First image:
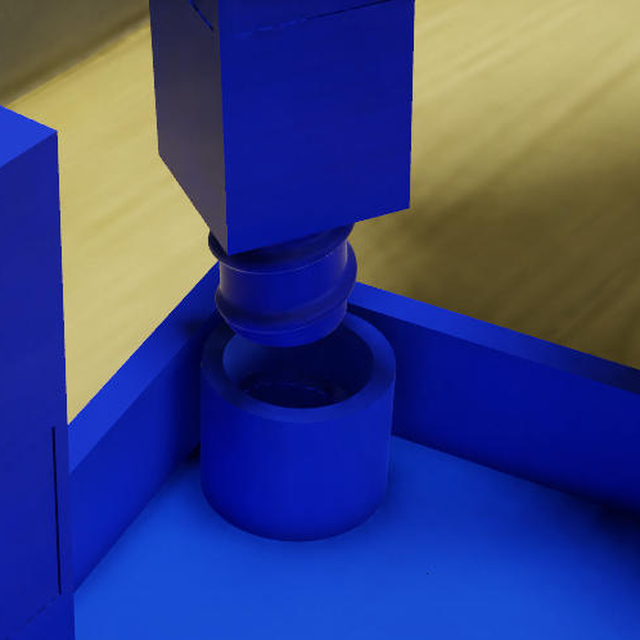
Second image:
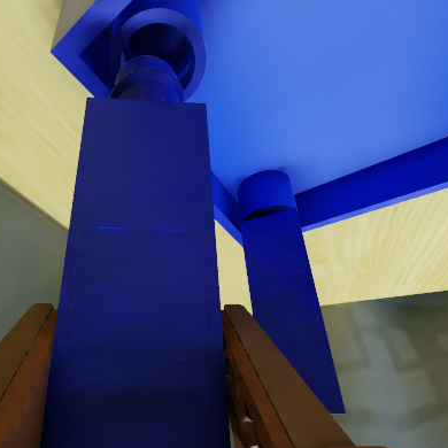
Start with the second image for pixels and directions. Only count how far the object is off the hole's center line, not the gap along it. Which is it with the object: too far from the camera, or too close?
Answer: Too far from the camera, 1 mm.
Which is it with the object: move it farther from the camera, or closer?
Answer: Move it closer to the camera, 1 mm.
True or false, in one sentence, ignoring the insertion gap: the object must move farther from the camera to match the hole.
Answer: False, it must not move farther from the camera.
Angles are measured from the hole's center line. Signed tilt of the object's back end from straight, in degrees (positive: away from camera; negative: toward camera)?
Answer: +2.8°
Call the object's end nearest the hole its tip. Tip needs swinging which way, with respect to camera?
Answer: Away from the camera.
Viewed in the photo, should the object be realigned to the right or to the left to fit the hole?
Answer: Right
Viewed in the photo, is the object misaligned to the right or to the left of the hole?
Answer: Left
